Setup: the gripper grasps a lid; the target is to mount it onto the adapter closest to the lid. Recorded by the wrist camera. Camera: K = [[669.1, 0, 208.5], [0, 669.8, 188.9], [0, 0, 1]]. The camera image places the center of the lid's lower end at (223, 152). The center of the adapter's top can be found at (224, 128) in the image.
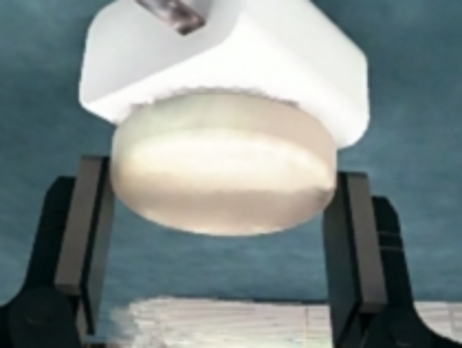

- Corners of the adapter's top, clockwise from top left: (80, 110), (228, 45), (360, 145), (221, 184)
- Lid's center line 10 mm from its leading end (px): (222, 189)
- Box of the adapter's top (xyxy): [80, 45, 360, 184]
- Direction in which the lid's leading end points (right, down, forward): [0.05, -0.90, 0.42]
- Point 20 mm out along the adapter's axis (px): (220, 206)
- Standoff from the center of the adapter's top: 2 mm
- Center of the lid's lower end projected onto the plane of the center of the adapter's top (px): (224, 145)
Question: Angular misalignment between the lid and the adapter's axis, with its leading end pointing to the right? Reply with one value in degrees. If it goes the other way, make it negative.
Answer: 0.0
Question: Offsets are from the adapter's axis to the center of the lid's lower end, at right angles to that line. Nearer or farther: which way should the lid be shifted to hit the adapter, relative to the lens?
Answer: Nearer
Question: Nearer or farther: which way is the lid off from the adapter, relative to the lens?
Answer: Farther
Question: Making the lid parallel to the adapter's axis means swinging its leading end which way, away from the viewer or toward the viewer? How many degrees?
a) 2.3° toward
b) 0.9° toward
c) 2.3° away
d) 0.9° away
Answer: a
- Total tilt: 2.3°
